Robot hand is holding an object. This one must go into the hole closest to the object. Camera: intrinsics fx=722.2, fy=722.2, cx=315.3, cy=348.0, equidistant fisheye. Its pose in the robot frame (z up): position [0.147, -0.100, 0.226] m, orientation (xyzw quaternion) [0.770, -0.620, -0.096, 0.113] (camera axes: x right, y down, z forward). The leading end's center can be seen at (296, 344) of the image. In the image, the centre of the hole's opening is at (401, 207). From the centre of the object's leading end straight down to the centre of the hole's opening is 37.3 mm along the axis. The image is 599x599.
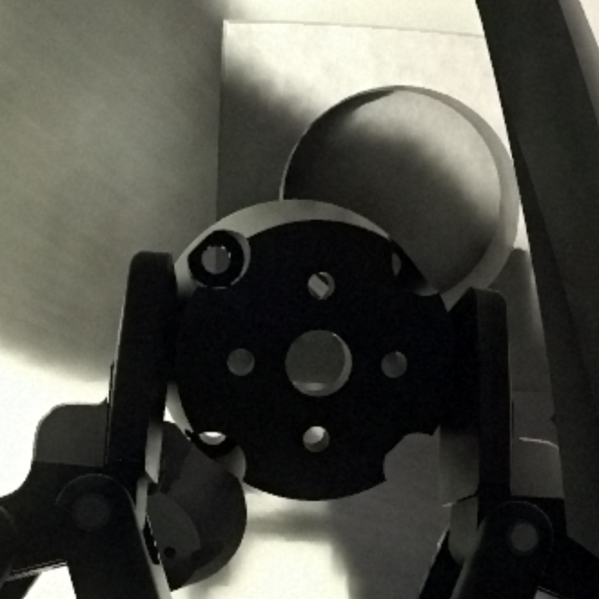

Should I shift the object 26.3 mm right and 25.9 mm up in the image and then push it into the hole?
No. Swing the object's rear end 8° left and 12° down in the image, pivoting on its leading end. Then make that move, and push it straight in.
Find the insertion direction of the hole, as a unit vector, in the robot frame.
[0.00, 0.00, -1.00]
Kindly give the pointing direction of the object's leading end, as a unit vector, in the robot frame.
[-0.23, 0.09, -0.97]
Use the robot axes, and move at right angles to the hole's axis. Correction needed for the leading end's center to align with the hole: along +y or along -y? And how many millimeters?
20.2 mm -y
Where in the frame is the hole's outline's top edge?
(403, 85)
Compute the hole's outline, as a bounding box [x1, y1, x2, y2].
[279, 86, 519, 325]
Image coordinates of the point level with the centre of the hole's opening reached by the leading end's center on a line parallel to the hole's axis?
(300, 303)
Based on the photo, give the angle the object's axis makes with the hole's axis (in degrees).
14
